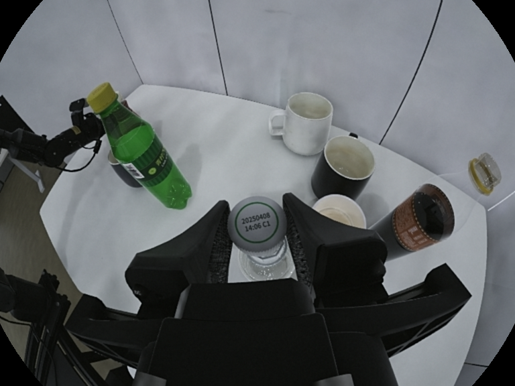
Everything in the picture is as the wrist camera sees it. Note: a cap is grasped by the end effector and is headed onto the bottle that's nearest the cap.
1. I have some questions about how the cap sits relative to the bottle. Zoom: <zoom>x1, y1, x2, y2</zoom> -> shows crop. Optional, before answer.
<zoom>220, 170, 320, 270</zoom>
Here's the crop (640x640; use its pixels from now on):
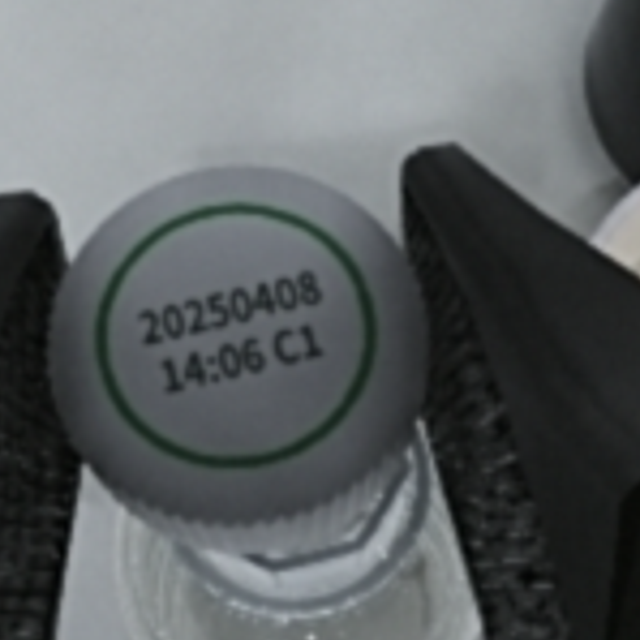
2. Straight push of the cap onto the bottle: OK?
Not yet. Move the cap 0.0032 m right and 0.0012 m down in the image. Then push it straight on.
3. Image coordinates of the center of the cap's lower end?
(246, 383)
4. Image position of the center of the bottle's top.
(289, 453)
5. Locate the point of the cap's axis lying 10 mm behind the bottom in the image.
(238, 348)
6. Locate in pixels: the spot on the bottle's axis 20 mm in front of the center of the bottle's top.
(283, 401)
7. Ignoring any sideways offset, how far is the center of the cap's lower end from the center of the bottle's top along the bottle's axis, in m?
Can't tell exactly from nearly end-on: probably 0.0160 to 0.0300 m. A look from the side would settle it.
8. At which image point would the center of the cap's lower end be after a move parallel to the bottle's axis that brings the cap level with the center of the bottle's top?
(259, 443)
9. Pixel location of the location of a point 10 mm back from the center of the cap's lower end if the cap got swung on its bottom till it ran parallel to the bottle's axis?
(238, 348)
